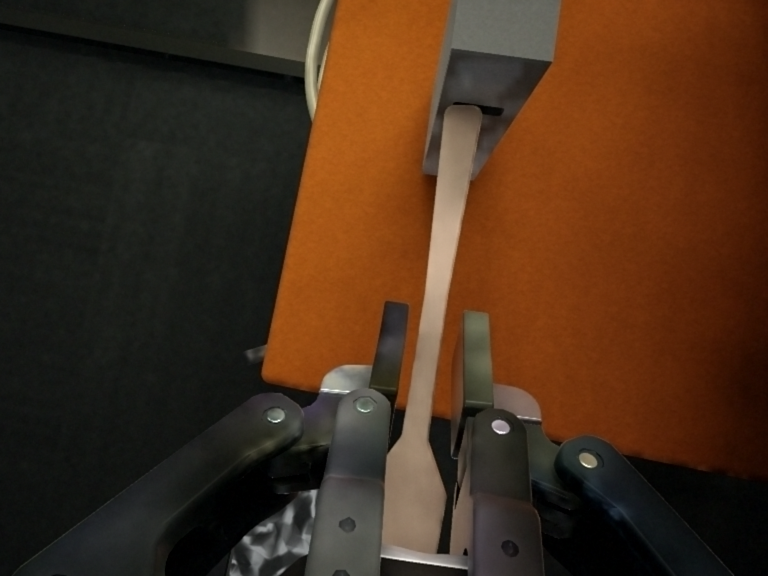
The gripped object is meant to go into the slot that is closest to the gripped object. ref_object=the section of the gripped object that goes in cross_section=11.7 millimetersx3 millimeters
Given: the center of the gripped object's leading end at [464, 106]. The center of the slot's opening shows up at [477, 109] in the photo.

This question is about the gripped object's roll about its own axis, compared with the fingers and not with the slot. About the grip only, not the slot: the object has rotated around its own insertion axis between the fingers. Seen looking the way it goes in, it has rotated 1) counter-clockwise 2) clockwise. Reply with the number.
1

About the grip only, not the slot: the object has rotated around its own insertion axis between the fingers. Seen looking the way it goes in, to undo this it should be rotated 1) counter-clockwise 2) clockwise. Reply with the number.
2

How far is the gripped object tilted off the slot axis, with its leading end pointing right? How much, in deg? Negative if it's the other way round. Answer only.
1

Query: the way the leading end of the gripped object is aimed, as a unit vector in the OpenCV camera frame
[0.15, -0.99, 0.05]

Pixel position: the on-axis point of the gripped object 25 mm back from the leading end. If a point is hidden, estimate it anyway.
[452, 184]

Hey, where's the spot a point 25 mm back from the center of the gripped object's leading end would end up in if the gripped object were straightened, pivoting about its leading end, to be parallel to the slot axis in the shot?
[453, 184]

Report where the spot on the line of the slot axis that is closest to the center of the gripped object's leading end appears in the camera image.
[477, 109]

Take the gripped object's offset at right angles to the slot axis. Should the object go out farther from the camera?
Yes

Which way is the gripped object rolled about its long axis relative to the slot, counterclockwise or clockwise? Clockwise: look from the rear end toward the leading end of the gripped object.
counterclockwise

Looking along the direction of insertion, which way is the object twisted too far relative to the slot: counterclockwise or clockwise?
counterclockwise

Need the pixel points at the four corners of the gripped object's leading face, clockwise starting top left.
[446, 103], [481, 104], [482, 108], [448, 107]

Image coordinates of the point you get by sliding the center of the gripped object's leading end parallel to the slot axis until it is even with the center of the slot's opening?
[464, 105]

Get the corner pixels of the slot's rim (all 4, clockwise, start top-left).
[453, 101], [505, 108], [500, 116], [450, 109]

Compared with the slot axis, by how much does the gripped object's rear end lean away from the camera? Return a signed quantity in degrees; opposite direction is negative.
-1

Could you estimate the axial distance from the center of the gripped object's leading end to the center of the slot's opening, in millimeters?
0.3
